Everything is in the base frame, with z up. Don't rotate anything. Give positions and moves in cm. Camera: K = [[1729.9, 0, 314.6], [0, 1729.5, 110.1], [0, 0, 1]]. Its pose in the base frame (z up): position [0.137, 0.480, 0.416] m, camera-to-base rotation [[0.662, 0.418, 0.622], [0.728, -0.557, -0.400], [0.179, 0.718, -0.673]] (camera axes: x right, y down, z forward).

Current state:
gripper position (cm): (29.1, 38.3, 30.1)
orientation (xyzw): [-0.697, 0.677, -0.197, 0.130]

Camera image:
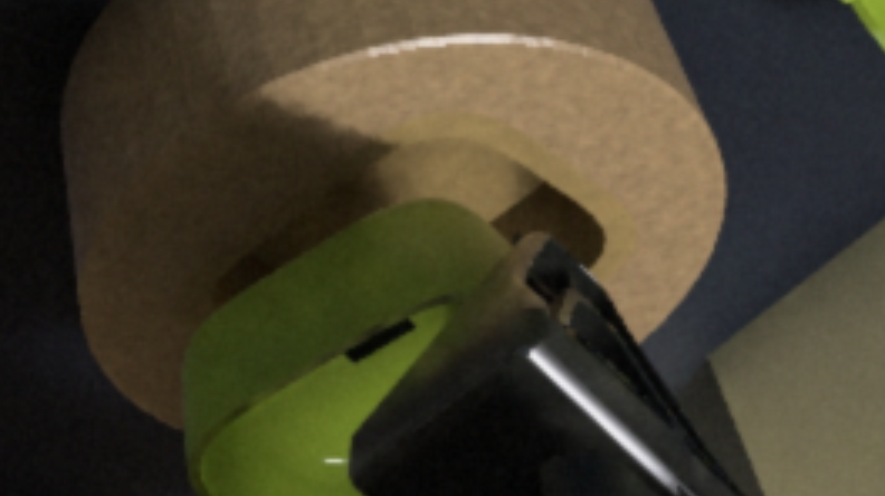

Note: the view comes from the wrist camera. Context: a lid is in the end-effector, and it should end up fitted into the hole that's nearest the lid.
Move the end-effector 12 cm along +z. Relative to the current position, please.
(0.0, 0.0, 12.0)
